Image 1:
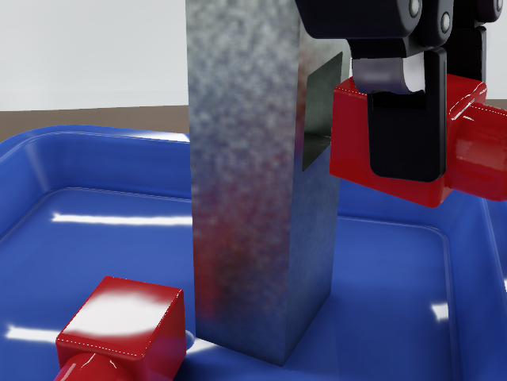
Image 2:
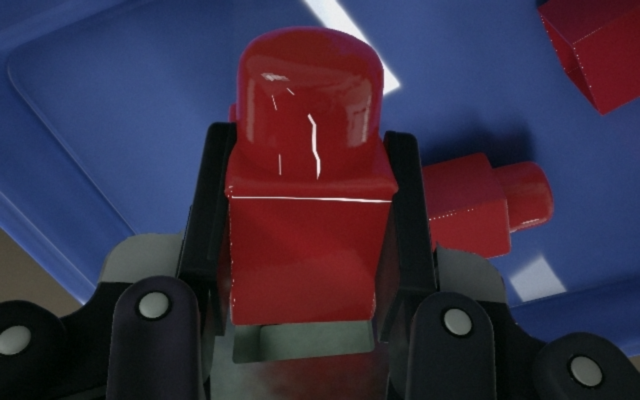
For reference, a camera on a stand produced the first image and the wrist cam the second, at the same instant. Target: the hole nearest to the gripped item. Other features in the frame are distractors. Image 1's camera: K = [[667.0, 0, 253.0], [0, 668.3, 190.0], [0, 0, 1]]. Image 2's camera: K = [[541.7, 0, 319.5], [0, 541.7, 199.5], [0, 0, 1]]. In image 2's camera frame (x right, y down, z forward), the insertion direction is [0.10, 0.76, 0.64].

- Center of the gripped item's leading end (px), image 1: (354, 115)
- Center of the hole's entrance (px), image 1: (323, 110)
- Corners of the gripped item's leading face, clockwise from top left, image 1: (333, 87), (380, 57), (372, 140), (328, 175)
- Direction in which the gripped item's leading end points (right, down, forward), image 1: [-0.81, -0.30, 0.50]
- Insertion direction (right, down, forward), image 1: [-0.90, -0.22, 0.38]
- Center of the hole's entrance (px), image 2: (302, 301)
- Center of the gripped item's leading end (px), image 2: (298, 271)
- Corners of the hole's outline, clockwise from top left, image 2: (242, 259), (361, 248), (375, 351), (231, 364)
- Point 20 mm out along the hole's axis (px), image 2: (291, 245)
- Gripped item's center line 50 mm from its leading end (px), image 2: (310, 81)
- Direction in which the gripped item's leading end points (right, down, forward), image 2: [-0.07, 0.78, 0.63]
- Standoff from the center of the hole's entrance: 11 mm
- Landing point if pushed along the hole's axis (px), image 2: (304, 301)
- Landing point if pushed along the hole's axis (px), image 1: (322, 110)

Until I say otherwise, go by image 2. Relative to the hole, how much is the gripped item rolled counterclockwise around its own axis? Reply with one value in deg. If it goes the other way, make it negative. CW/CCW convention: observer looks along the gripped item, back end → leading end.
4

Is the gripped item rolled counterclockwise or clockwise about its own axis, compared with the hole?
Counterclockwise

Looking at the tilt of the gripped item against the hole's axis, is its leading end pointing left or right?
Left

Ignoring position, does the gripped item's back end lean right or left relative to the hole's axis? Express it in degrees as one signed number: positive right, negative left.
10

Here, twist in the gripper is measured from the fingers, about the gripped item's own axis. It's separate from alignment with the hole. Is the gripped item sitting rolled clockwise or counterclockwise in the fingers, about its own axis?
Counterclockwise
